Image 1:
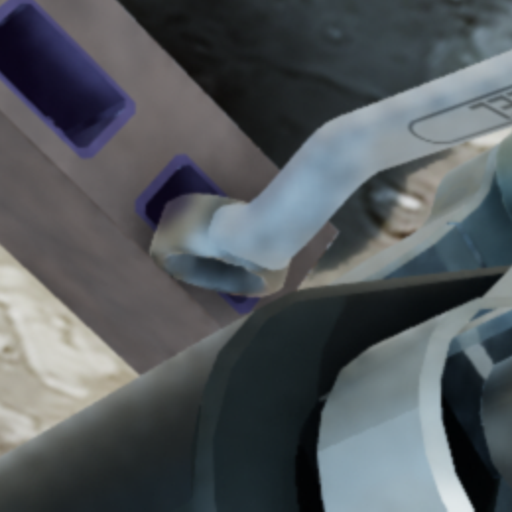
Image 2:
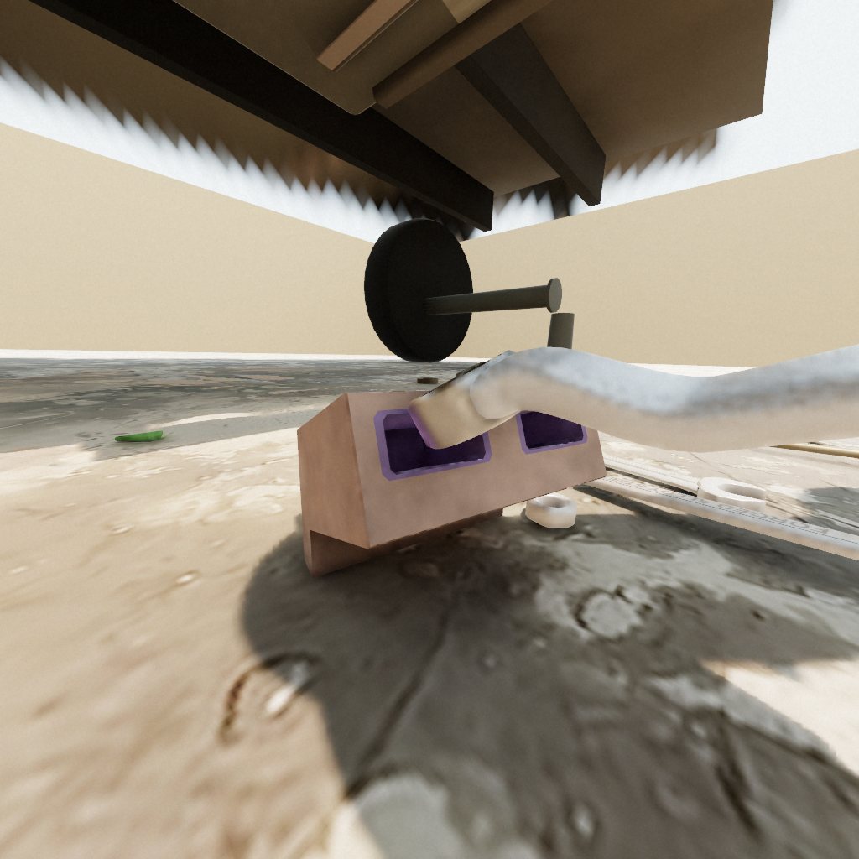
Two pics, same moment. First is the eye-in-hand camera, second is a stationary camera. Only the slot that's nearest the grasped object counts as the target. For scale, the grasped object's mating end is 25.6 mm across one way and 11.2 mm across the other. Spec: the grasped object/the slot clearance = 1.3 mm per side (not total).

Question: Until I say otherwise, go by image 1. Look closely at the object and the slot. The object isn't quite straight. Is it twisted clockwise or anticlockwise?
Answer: anticlockwise

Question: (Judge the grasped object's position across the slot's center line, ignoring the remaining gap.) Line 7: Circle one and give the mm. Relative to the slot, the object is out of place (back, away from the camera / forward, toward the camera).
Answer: Forward, toward the camera, 5.7 mm

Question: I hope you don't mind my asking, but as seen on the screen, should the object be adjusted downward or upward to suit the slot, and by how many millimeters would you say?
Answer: Upward, 2.8 mm

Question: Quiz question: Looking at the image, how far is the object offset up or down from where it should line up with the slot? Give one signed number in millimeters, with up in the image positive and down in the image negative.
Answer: -2.8 mm
